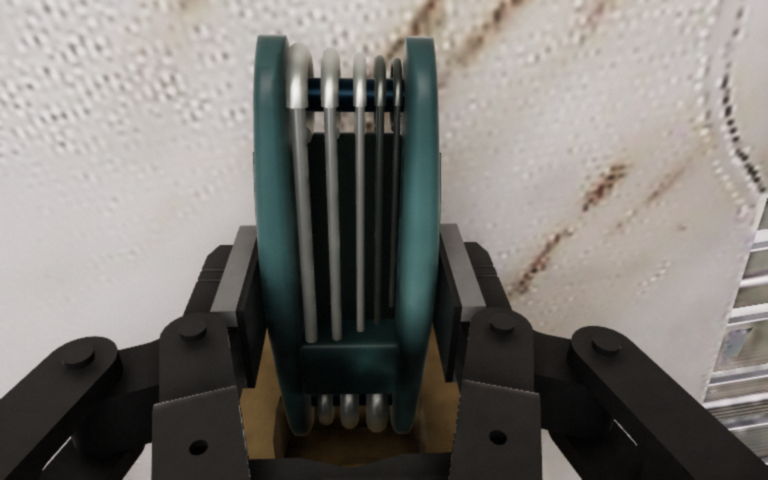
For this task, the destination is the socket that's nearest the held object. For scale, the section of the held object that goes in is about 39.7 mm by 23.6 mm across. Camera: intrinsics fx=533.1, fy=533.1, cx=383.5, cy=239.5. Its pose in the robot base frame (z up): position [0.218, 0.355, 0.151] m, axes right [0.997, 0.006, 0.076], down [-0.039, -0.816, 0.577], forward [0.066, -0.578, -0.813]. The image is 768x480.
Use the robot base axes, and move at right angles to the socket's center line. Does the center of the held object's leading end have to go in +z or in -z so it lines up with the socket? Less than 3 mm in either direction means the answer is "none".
none
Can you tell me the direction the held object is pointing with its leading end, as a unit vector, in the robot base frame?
[-0.02, -1.00, 0.06]
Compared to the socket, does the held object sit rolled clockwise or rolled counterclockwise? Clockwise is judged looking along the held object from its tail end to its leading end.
clockwise
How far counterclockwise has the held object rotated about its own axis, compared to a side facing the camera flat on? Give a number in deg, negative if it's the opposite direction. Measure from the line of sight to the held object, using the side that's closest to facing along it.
-1
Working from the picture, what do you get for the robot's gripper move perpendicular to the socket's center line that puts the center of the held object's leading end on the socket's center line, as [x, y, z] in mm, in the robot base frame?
[-0.6, 0.0, -0.3]
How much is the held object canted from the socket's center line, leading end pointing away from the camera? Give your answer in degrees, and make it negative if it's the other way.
-4
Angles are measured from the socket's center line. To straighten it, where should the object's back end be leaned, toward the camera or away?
It should be leaned toward the camera.
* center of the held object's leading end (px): [352, 419]
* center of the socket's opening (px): [350, 420]
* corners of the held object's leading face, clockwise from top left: [297, 406], [407, 404], [410, 434], [293, 436]
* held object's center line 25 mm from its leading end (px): [351, 359]
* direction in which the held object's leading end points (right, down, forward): [-0.02, 0.85, 0.52]
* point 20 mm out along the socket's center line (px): [348, 376]
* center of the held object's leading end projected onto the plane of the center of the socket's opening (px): [352, 420]
